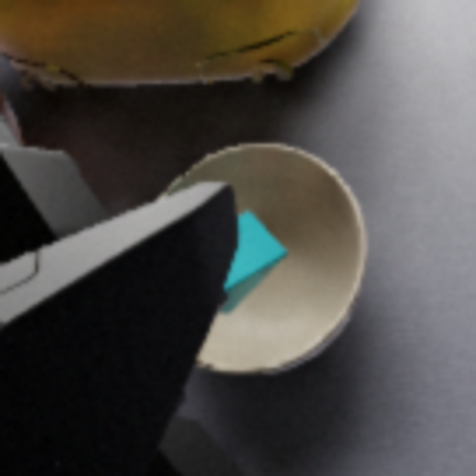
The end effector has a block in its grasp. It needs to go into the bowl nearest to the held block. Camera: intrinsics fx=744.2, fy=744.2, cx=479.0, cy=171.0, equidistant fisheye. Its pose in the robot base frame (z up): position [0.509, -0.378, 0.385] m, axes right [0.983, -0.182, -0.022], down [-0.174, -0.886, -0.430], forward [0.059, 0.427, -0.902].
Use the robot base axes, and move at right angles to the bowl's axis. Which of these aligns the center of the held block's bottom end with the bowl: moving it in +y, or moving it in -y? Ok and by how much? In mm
8.4 mm +y

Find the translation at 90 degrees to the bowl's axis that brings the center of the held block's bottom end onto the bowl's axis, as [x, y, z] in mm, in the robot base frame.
[0.8, 8.4, 0.0]

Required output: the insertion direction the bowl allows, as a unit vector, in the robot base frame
[0.00, 0.00, -1.00]

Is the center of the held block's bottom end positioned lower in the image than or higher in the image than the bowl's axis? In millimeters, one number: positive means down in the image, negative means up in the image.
8.4

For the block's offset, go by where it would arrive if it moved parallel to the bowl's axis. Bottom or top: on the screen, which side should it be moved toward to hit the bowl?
top

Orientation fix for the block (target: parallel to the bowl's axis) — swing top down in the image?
No

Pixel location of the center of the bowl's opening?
(245, 252)

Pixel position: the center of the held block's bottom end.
(238, 263)

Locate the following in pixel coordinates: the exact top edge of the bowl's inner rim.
(259, 147)

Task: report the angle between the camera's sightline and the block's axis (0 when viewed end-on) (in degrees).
20

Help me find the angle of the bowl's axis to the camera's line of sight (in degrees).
27

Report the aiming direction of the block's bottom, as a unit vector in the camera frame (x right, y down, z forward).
[0.00, 0.25, 0.97]

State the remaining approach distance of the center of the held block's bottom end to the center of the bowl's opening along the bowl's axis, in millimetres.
Hard to tell at this size: probably 4 to 41 mm. A closer look would help.

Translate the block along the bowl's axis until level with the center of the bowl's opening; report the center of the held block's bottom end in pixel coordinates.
(245, 269)
